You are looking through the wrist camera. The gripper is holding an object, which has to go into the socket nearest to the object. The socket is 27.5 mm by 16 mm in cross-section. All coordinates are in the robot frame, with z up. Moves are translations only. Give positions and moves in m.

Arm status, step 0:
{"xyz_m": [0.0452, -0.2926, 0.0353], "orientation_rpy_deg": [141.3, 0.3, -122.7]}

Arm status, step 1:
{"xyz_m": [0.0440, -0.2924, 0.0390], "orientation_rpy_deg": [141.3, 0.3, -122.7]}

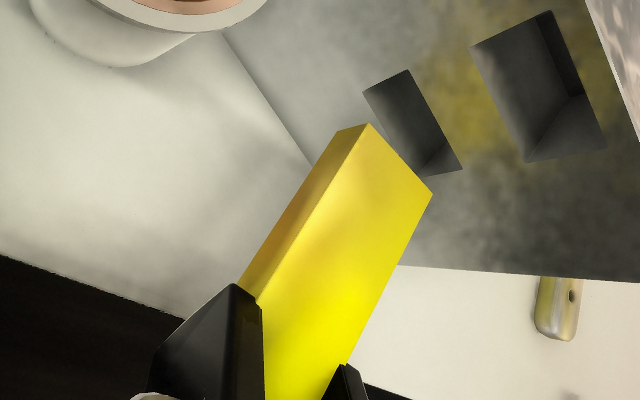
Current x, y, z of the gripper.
[0.0440, -0.2924, 0.0390]
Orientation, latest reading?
[141.3, 0.3, -122.7]
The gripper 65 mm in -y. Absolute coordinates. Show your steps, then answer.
Now at [0.0440, -0.2924, 0.0390]
Move by [0.0000, -0.0650, 0.0000]
x: 0.0440 + 0.0000 = 0.0440
y: -0.2924 - 0.0650 = -0.3574
z: 0.0390 + 0.0000 = 0.0390
=> [0.0440, -0.3574, 0.0390]
